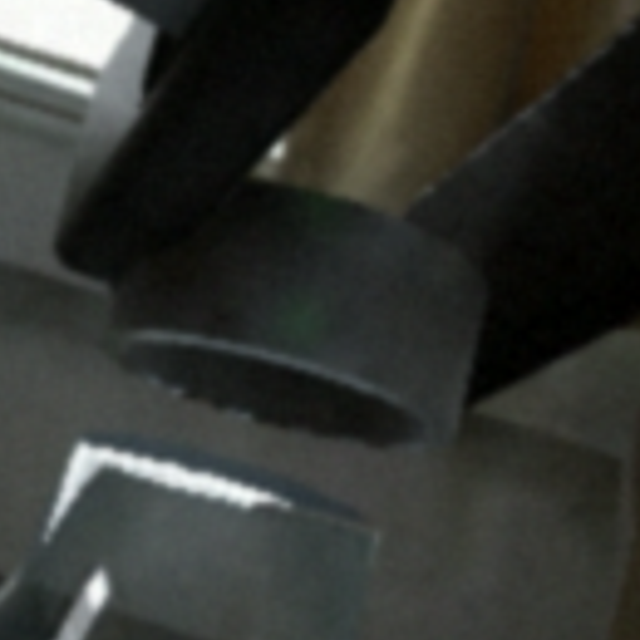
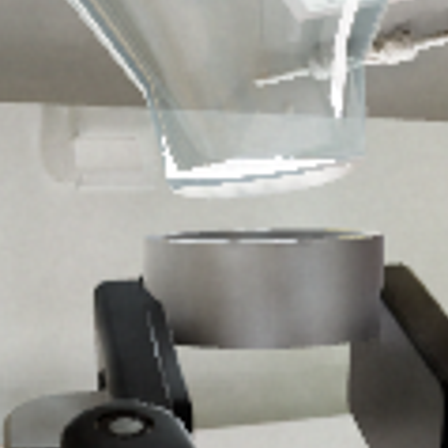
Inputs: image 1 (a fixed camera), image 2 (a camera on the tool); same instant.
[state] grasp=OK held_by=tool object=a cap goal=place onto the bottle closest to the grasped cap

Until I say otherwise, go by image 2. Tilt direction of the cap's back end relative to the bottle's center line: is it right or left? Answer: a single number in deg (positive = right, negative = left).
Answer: -7

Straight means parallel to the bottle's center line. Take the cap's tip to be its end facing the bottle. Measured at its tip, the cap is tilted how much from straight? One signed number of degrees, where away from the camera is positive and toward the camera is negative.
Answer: -14°

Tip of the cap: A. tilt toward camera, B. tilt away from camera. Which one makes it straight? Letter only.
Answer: B
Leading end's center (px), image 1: (274, 396)
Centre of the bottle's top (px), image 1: (230, 482)
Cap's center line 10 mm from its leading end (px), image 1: (305, 282)
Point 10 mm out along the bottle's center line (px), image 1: (268, 364)
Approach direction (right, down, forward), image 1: [-0.31, 0.95, 0.04]
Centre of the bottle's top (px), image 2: (267, 172)
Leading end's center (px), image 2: (263, 234)
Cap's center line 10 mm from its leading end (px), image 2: (264, 316)
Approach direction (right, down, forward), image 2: [-0.09, -0.96, 0.27]
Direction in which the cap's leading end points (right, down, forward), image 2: [-0.02, -1.00, 0.02]
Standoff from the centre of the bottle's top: 8 mm
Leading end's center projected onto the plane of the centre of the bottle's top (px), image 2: (255, 174)
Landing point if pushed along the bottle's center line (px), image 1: (245, 484)

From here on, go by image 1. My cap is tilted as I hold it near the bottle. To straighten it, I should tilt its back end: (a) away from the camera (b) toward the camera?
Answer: b

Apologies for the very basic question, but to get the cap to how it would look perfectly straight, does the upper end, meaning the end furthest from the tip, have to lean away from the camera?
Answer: No

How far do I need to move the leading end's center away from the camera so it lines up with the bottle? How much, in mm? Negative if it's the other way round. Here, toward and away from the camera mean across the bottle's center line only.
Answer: -1
